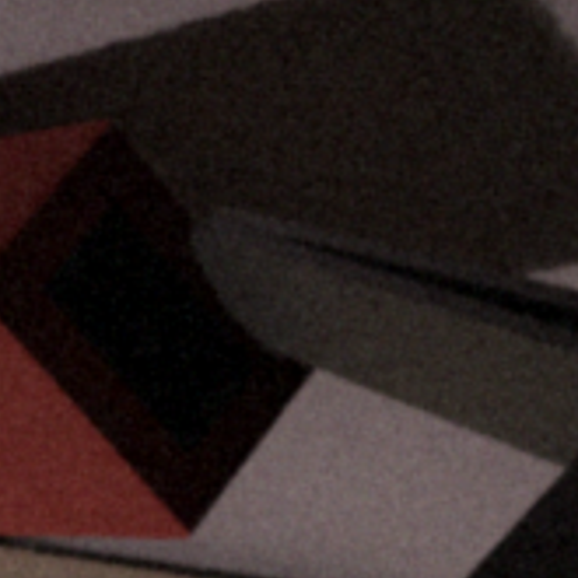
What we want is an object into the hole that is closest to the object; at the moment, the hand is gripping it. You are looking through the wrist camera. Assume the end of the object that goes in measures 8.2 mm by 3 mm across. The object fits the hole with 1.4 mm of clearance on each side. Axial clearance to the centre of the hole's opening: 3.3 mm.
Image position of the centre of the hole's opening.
(152, 329)
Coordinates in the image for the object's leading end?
(225, 270)
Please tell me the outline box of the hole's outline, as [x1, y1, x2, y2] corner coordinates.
[61, 222, 239, 435]
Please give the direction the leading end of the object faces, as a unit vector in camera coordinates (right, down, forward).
[-0.44, -0.07, 0.90]
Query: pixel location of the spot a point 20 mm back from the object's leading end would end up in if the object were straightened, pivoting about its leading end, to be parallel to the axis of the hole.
(457, 246)
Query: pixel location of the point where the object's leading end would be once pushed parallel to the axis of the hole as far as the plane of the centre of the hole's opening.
(191, 273)
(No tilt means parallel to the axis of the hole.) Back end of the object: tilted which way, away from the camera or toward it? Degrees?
Toward the camera, 13°
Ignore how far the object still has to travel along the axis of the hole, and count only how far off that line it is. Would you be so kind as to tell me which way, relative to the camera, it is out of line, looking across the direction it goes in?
Away from the camera
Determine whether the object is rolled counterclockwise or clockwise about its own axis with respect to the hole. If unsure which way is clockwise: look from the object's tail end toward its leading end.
Clockwise
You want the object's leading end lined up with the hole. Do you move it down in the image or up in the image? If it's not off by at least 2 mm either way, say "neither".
Down
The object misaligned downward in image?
No
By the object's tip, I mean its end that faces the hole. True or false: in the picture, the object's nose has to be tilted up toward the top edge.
False
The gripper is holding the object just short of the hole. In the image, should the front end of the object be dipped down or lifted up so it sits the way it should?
down
